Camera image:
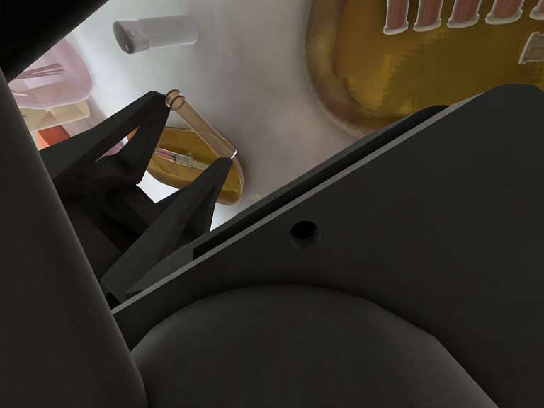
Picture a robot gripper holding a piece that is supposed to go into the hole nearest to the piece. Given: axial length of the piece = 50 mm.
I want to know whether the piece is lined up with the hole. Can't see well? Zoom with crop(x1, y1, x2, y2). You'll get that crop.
crop(190, 120, 290, 220)
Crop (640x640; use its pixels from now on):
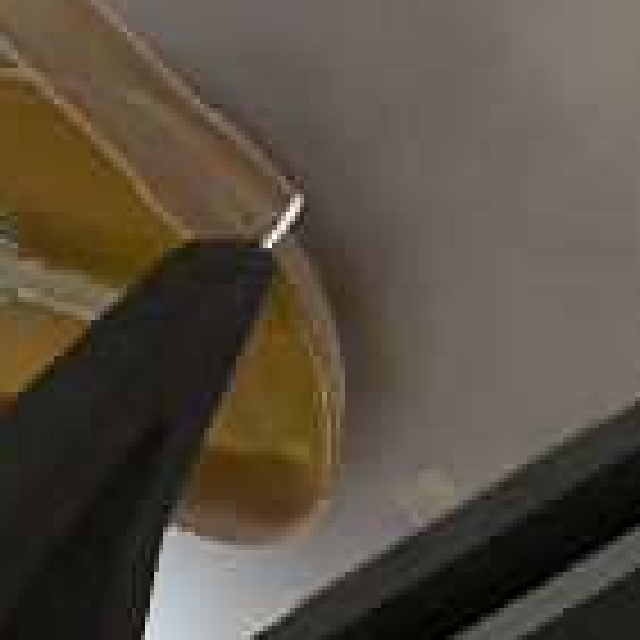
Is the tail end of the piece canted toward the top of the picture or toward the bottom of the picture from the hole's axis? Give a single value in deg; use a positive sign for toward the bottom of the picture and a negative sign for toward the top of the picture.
15.6
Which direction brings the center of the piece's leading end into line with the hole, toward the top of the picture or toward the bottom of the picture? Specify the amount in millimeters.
Up, 6.2 mm
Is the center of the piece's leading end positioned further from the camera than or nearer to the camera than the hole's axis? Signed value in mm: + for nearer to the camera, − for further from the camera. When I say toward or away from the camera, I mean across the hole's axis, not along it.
-9.5
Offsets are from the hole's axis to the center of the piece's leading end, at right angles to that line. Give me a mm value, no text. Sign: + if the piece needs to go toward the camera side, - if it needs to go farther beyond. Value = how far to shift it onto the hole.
9.5
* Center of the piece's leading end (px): (414, 478)
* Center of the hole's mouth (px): (258, 234)
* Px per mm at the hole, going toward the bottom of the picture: 12.4
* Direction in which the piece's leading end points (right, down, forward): [-0.52, -0.85, -0.09]
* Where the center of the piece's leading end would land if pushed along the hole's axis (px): (227, 306)
